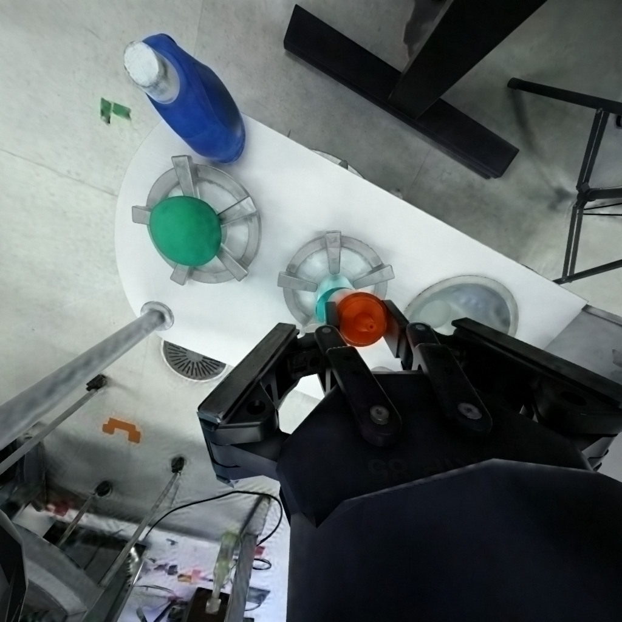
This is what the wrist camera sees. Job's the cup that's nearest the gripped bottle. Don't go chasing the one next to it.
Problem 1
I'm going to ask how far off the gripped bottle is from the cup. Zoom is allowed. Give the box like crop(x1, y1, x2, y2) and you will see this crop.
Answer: crop(290, 220, 500, 430)
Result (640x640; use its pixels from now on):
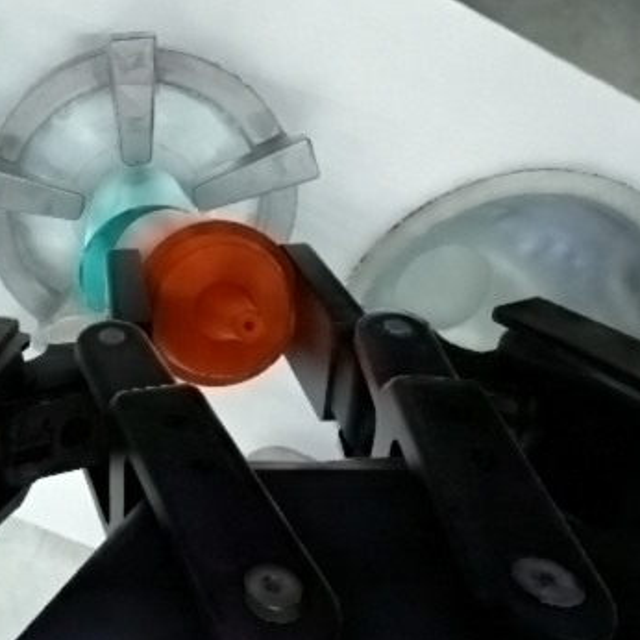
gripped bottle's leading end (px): [167, 264]
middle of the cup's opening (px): [152, 275]
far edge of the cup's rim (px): [168, 336]
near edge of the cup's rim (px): [136, 211]
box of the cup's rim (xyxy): [83, 209, 222, 337]
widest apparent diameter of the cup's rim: 141 px
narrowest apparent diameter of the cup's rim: 127 px
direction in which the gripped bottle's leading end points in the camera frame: [0.04, -0.17, 0.98]
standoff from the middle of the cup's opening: 5 mm

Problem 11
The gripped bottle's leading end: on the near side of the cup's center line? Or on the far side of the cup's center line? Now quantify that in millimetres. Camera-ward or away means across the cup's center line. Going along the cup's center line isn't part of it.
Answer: near side, 5 mm

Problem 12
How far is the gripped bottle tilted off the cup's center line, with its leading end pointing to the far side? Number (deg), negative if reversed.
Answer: 13

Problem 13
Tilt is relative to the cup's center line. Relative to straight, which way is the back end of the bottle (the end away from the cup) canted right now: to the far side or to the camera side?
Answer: Camera side
